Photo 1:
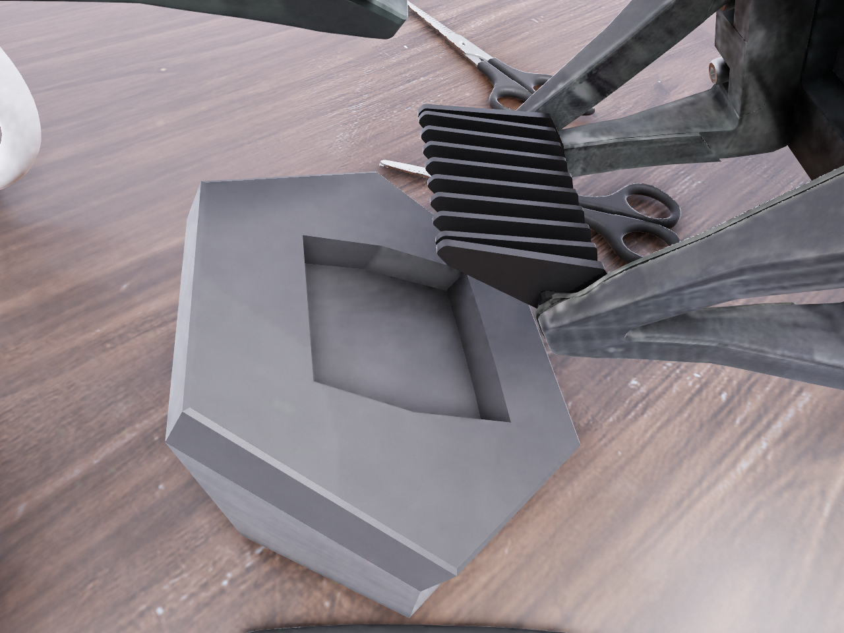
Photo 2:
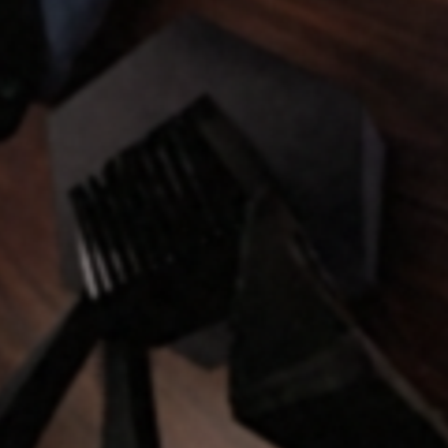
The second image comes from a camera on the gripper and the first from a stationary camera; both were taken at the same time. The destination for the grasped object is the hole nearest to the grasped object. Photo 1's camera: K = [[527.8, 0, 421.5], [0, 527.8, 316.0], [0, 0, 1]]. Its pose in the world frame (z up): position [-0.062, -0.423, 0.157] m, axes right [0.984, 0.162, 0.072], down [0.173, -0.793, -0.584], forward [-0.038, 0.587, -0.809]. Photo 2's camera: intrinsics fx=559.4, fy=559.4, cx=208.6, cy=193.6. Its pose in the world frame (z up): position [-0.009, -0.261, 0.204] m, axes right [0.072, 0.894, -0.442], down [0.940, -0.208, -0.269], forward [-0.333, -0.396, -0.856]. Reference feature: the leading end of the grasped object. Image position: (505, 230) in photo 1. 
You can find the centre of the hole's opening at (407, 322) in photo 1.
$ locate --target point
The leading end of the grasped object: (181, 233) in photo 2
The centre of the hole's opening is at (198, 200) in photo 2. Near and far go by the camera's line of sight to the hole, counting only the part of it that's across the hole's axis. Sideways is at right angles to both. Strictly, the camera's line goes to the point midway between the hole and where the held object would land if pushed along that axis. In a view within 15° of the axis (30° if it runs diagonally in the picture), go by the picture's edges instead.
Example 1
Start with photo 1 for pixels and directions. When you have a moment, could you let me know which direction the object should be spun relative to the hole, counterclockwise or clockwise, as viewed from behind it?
Counterclockwise
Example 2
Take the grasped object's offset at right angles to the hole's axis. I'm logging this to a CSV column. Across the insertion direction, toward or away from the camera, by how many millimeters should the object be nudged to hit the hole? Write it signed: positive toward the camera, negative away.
4
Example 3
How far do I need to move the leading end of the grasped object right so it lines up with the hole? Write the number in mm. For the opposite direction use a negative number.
-2
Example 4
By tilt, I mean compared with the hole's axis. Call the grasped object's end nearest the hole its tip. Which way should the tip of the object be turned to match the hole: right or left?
Right
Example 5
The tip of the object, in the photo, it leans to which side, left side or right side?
left
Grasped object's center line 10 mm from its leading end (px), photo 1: (539, 205)
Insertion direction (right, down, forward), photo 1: [-0.54, 0.56, 0.63]
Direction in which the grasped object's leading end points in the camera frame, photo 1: [-0.65, 0.46, 0.60]
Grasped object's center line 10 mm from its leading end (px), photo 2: (171, 248)
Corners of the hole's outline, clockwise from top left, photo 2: (93, 171), (217, 84), (311, 231), (180, 306)
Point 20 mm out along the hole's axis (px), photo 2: (183, 211)
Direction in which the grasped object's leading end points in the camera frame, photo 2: [0.21, -0.31, 0.93]
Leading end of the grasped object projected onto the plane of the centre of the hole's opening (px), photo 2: (209, 208)
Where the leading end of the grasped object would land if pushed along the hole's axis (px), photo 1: (420, 320)
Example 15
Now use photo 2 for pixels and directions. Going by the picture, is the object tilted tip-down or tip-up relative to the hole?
tip-up
